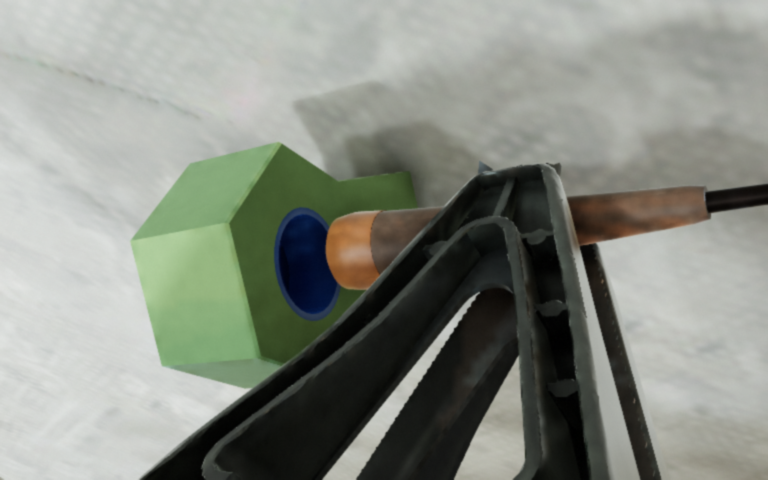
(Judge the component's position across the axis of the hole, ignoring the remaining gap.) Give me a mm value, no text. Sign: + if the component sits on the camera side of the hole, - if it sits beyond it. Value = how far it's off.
1.7

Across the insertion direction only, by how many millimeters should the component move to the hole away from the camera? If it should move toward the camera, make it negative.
+1.7 mm

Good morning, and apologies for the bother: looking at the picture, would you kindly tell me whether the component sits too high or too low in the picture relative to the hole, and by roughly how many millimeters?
Too high, by 1.0 mm

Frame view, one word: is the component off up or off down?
up

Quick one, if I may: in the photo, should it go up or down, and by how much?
Down, 1.0 mm
